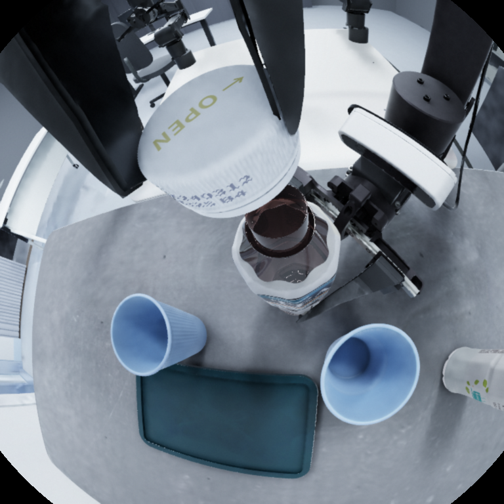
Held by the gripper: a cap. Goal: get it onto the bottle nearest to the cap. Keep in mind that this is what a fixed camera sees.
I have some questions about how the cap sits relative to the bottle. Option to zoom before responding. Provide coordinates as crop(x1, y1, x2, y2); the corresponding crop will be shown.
crop(60, 30, 350, 320)
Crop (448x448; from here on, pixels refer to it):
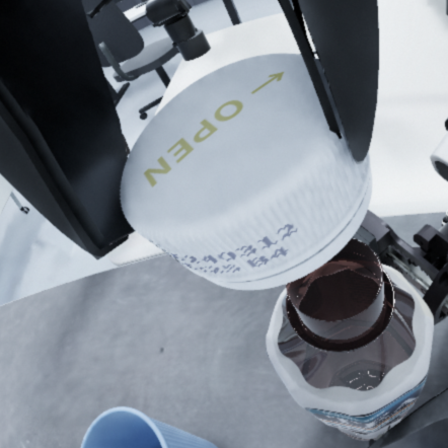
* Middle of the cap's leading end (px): [268, 194]
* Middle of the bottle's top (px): [333, 275]
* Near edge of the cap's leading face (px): [297, 280]
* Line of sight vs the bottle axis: 30.6 deg
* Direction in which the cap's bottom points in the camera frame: [0.32, 0.21, 0.92]
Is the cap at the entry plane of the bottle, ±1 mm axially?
No
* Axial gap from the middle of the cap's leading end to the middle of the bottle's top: 38.0 mm
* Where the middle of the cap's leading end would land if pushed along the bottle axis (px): [317, 303]
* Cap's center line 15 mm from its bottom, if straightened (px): [229, 112]
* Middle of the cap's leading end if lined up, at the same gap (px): [297, 157]
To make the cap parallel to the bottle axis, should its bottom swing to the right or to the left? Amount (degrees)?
Left, 6.7 deg
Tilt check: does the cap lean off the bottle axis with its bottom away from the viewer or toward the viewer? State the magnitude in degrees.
Away, 3.9 deg
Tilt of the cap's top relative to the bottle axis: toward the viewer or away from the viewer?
Toward
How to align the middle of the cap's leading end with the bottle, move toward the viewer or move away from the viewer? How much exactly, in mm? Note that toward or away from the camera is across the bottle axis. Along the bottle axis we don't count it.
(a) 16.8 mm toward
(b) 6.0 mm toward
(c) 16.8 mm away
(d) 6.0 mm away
d
